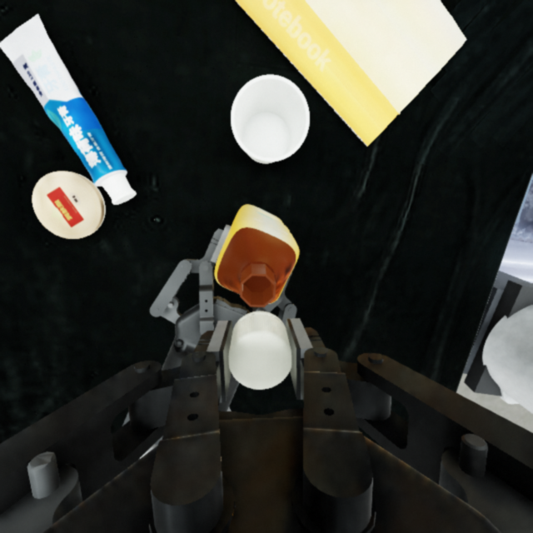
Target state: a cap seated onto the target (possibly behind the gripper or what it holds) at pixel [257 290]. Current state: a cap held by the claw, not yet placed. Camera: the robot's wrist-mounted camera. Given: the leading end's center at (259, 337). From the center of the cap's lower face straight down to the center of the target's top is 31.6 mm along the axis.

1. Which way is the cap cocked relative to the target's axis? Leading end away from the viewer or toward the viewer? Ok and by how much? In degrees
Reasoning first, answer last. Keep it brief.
If it were straight, the cap would be seen about 30° from end-on
It's seen about 25° from end-on
Its tail end leans 30 - 25 = 5° toward the viewer, so its leading end points away from the viewer
Final answer: 5° away
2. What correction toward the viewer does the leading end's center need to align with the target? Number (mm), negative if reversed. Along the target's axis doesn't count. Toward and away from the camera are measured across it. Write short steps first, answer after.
Leading end at (259, 337), target at (257, 290)
Gap along the axis ≈ 31.6 mm
Pushed straight on, it lands at (258, 311)
Its miss has a component of 20.6 px away from the viewer
Scale that way ≈ 1.49 px/mm
Offset = 20.6 / 1.49 = 13.8 mm
Final answer: 13.8
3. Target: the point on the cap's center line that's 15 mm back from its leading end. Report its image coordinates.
(260, 350)
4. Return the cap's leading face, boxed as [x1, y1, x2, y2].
[232, 311, 287, 362]
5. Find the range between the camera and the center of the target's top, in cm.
18.5 cm
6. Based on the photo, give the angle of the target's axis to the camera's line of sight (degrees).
21
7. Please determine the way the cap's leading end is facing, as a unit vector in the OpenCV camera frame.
[-0.04, -0.20, 0.98]
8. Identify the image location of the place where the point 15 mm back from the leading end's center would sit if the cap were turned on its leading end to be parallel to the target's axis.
(260, 353)
